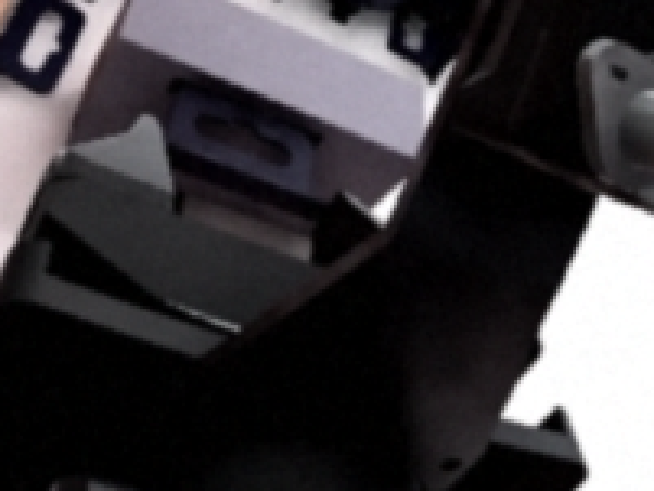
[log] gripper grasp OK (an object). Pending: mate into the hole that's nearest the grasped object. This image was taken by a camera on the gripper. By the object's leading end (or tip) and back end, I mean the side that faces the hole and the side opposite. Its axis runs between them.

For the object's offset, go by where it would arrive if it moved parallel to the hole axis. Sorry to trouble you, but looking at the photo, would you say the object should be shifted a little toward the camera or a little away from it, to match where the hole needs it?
away
